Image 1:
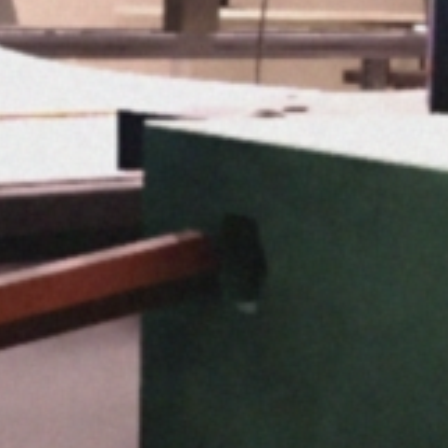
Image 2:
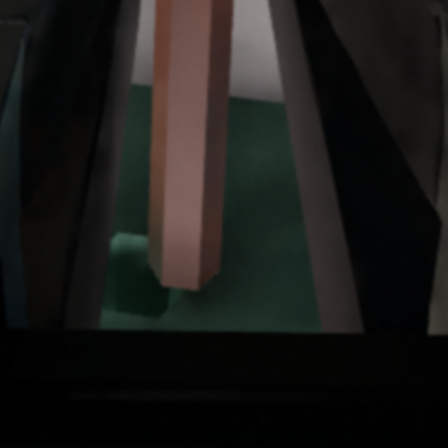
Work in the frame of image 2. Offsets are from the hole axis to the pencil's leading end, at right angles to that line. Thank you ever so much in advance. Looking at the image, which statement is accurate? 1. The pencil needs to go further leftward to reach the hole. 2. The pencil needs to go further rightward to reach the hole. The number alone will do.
1
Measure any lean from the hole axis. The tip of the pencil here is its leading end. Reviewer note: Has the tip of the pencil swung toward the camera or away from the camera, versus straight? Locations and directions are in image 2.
The tip has swung 8° toward the camera.
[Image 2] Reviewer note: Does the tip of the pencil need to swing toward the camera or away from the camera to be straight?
The tip needs to swing 8° away from the camera.
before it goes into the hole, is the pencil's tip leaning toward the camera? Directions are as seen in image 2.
yes
